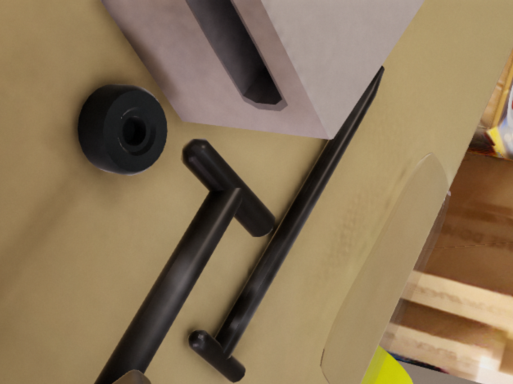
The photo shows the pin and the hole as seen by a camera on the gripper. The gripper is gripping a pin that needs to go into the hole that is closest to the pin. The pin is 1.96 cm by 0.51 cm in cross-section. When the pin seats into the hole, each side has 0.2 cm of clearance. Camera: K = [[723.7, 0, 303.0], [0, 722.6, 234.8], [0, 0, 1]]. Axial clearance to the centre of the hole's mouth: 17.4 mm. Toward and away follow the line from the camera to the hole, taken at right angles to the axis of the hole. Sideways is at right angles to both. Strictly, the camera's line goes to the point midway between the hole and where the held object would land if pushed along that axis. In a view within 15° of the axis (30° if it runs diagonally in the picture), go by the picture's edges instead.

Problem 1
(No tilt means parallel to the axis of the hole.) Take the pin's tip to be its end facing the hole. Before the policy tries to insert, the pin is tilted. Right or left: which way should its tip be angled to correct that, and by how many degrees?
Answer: Right, 4 degrees
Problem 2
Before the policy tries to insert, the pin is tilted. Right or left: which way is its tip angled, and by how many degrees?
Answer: Left, 4 degrees
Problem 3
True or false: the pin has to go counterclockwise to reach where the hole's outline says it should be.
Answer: False.
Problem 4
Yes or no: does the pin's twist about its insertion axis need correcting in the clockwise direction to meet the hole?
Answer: Yes
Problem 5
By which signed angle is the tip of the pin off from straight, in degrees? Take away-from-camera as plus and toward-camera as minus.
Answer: +3°
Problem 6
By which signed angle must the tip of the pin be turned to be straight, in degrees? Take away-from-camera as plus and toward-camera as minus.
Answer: -3°
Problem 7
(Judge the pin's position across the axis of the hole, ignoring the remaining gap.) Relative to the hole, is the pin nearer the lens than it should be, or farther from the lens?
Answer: Farther
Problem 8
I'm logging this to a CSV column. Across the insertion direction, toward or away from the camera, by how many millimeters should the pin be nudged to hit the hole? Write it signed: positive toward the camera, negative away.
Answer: 1
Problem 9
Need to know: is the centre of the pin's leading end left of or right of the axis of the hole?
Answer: Right
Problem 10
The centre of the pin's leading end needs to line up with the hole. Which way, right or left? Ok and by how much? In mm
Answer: 12 mm left
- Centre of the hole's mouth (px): (234, 47)
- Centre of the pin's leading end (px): (236, 177)
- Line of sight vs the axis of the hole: 57°
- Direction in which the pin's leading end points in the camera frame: [0.40, -0.80, 0.45]
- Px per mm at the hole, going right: 6.5
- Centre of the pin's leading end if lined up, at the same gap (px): (172, 125)
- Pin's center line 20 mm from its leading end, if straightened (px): (161, 283)
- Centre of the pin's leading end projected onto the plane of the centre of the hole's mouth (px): (293, 98)
